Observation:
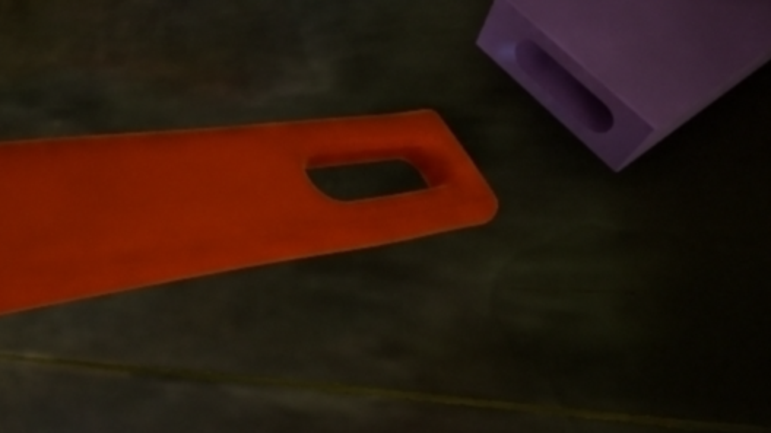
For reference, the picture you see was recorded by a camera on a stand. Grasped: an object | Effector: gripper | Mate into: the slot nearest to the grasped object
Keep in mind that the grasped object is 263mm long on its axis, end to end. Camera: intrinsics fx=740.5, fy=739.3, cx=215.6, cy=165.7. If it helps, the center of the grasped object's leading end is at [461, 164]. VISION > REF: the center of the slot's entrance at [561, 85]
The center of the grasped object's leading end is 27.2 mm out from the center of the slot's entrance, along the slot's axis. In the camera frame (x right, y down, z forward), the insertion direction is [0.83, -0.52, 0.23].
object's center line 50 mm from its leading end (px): [202, 195]
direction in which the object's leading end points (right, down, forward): [0.83, -0.08, 0.56]
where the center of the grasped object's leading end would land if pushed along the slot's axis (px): [581, 81]
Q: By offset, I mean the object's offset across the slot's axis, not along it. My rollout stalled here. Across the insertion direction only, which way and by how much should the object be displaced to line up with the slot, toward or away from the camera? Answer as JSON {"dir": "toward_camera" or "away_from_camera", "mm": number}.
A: {"dir": "away_from_camera", "mm": 4.6}
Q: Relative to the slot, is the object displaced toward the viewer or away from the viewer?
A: Toward the viewer
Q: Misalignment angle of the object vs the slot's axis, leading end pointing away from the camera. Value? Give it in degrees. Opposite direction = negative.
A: 27
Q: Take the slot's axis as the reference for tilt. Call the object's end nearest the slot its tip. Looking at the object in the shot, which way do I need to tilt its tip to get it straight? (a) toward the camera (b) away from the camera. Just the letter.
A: a
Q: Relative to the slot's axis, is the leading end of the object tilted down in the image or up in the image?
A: down
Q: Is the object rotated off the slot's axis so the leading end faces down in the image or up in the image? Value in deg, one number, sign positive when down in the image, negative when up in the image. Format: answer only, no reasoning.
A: 17
